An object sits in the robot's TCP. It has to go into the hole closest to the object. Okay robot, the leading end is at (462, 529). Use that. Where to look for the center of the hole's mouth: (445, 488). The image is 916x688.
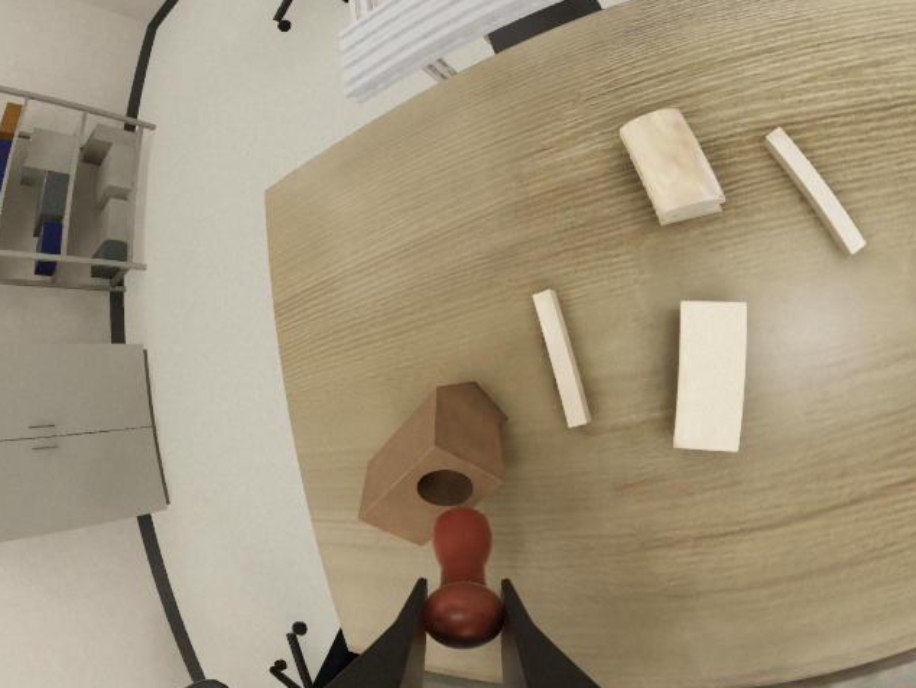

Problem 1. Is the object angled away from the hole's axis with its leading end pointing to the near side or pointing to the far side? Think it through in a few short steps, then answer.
If it were straight, the object would be seen about 55° from end-on
It's seen about 40° from end-on
Its rear end leans 55 - 40 = 15° to the near side, so its leading end points to the far side
=> Far side
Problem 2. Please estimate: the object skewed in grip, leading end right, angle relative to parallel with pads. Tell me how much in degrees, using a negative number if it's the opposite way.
-1
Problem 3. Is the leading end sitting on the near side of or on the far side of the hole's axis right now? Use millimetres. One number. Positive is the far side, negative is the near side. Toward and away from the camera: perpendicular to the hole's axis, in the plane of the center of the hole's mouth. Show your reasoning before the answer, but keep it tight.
Leading end at (462, 529), hole at (445, 488)
Gap along the axis ≈ 22.2 mm
Pushed straight in, it lands at (461, 489)
Its miss has a component of 0.6 px to the far side
Scale that way ≈ 1.43 px/mm
Offset = 0.6 / 1.43 = 0.4 mm
=> 0.4
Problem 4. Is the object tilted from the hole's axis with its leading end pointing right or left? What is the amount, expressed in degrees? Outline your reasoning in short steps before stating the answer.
Leading end at (462, 529)
50 mm back along its center line: (463, 622)
If it were straight, that would be at (464, 639)
The difference has a component of 1.7 px left
At about 2.98 px/mm, that's 1.7 / 2.98 = 0.6 mm
Its rear end leans asin(0.6 / 50) = 1° that way, so its leading end points right
=> Right, 1 degree
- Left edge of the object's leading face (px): (433, 528)
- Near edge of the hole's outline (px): (444, 469)
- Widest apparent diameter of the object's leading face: 58 px
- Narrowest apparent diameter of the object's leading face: 43 px
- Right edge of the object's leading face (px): (491, 528)
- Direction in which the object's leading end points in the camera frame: [0.00, -0.28, 0.96]
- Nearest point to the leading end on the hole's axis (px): (444, 528)
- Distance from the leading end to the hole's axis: 7.2 mm
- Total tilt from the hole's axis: 14 degrees
